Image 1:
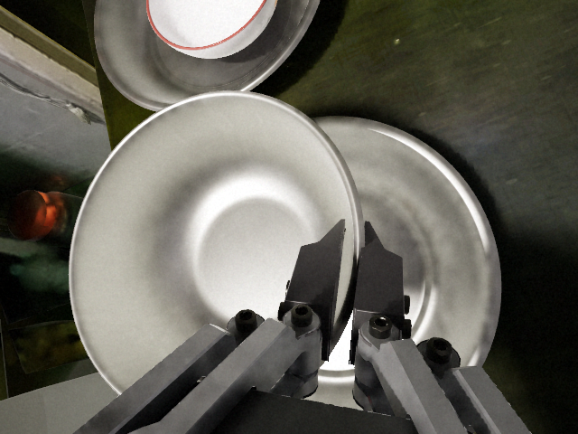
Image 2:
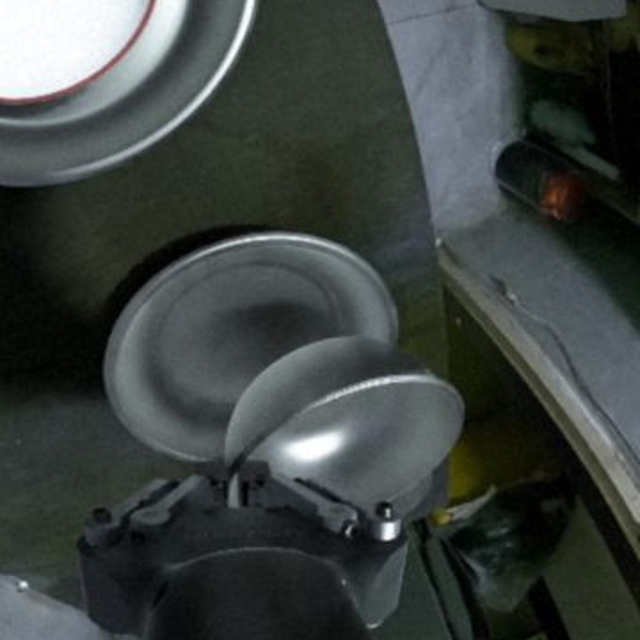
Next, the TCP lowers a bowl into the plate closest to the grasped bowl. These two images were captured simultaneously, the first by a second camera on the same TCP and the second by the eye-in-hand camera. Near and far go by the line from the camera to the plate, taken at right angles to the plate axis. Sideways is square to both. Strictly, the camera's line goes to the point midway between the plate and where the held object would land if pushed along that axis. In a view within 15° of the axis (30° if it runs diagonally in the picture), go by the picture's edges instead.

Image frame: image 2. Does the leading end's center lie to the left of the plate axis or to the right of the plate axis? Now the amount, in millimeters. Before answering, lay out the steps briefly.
Leading end at (316, 392), plate at (259, 374)
Gap along the axis ≈ 14.8 mm
Pushed straight in, it lands at (308, 374)
Its miss has a component of 45.5 px to the right
Scale that way ≈ 1.8 px/mm
Offset = 45.5 / 1.8 = 25.3 mm
Answer: right, 25.3 mm

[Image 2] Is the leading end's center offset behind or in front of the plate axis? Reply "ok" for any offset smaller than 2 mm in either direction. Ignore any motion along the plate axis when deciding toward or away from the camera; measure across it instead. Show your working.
Image 2: leading end at (316, 392), plate at (259, 374)
Image 1: leading end at (253, 258), plate at (316, 273)
Let g be the gap along the axis, d the offset away from image 2's camera, and s the offset to the right in image 2
s ≈ 25.2 mm
In image 2 it looks 18.9 mm out along the axis: 0.71 g + 0.71 d - 0.05 s = 18.9
In image 1 it looks -4.9 mm across the axis (down is positive): -0.95 d + 0.32 s = -4.9
Solving: g = 14.7 mm, d = 13.6 mm
Answer: behind

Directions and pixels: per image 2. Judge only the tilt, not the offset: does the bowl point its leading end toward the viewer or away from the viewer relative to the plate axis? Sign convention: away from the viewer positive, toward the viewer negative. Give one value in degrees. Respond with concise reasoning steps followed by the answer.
If it were straight, the bowl would be seen about 50° from end-on
It's seen about 53° from end-on
Its rear end leans 53 - 50 = 3° away from the viewer, so its leading end points toward the viewer
Answer: -3
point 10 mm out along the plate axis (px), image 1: (310, 273)
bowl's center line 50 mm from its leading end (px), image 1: (197, 244)
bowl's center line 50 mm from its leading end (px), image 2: (349, 468)
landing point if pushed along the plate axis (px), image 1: (264, 260)
